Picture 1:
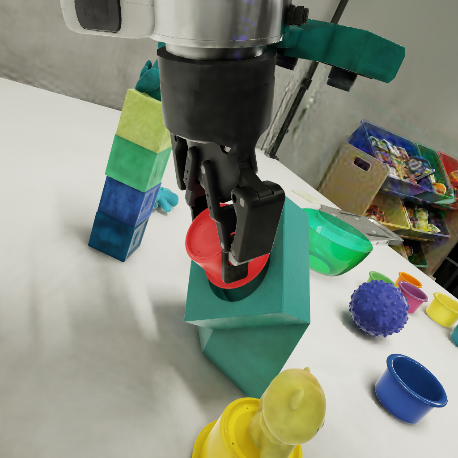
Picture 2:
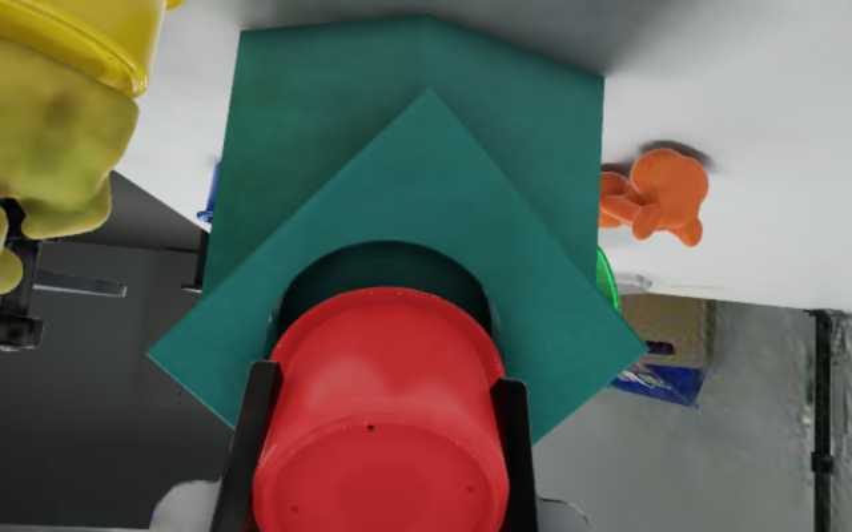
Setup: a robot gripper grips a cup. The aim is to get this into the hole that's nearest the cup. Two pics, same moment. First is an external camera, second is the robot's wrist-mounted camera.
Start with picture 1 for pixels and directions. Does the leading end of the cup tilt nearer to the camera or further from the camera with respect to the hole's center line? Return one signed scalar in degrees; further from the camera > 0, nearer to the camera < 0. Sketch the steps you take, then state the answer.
If it were straight, the cup would be seen about 44° from end-on
It's seen about 42° from end-on
Its rear end leans 44 - 42 = 2° nearer to the camera, so its leading end points further from the camera
=> 2

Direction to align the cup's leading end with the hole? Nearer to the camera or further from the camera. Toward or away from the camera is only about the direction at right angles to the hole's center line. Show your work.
Picture 1: leading end at (237, 253), hole at (237, 262)
Picture 2: leading end at (386, 391), hole at (386, 358)
Let g be the gap along the axis, d the offset away from picture 1's camera, and s the offset downward in picture 1
s ≈ -7.5 mm
In picture 1 it looks 3.5 mm out along the axis: 0.69 g + 0.72 d + 0.01 s = 3.5
In picture 2 it looks 0.2 mm across the axis (right is positive): 0.98 d - 0.22 s = 0.2
Solving: g = 6.7 mm, d = -1.5 mm
=> Further
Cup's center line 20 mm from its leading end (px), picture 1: (225, 243)
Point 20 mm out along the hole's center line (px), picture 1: (223, 255)
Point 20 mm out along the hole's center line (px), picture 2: (386, 388)
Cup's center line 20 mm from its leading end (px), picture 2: (385, 437)
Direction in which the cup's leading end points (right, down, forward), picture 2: [-0.05, -0.37, 0.93]
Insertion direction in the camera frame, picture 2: [-0.08, -0.23, 0.97]
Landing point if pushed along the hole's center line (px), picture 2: (386, 381)
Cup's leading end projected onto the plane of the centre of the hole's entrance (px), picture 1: (241, 255)

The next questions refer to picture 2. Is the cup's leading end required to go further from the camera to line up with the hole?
No

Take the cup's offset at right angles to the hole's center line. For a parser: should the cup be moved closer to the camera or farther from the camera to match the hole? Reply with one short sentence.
It should be moved closer to the camera.

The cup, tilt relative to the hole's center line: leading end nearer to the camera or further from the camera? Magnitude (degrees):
Nearer, 9°

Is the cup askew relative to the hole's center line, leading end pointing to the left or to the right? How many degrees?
Right, 1°
